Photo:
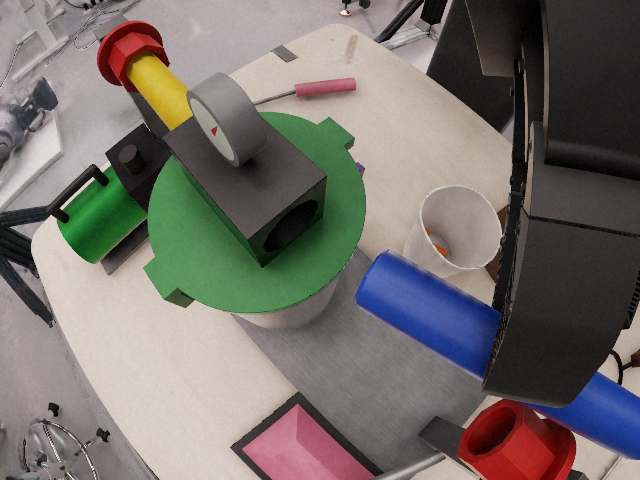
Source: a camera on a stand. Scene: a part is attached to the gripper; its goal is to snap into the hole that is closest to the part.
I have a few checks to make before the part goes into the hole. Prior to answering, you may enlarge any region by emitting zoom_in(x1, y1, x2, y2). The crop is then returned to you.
zoom_in(220, 130, 550, 460)
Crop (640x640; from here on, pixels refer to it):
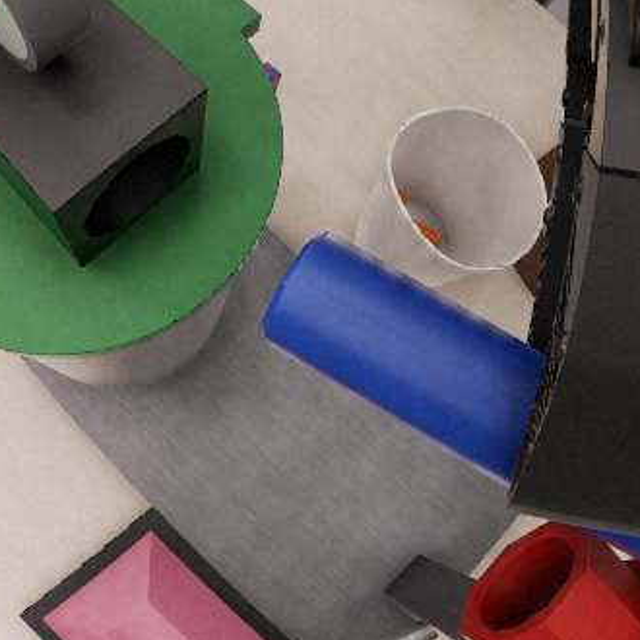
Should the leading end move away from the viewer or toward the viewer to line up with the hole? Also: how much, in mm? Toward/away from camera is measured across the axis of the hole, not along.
Away, 8.9 mm
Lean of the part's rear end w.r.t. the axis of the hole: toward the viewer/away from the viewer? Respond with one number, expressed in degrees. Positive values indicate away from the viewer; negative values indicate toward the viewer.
-8
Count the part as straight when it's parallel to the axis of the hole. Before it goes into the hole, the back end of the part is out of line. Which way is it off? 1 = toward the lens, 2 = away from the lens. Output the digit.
1
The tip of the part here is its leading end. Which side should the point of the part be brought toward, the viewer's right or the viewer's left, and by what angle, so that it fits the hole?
The viewer's right, 14°
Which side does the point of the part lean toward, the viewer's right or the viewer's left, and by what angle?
The viewer's left, 14°
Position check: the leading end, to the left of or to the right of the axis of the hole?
Right
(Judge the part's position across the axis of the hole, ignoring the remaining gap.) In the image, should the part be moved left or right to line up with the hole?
Left
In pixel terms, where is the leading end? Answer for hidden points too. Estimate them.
[291, 283]
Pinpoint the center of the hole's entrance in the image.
[138, 187]
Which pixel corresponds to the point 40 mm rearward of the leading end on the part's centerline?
[478, 393]
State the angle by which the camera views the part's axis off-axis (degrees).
80 deg
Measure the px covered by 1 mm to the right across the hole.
4.7
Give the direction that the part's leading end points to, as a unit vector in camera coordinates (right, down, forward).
[-0.81, -0.47, 0.36]
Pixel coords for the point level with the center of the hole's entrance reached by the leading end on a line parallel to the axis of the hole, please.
[156, 148]
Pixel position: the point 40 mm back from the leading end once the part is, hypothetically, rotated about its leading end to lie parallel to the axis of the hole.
[438, 433]
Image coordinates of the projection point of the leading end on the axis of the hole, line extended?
[262, 315]
